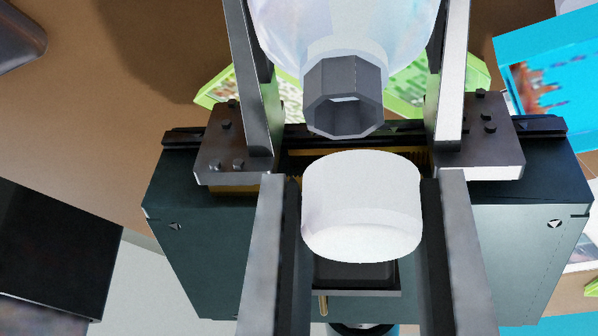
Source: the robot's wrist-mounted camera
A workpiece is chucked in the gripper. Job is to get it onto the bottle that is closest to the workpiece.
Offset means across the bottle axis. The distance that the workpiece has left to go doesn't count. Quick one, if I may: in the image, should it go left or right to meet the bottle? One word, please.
left
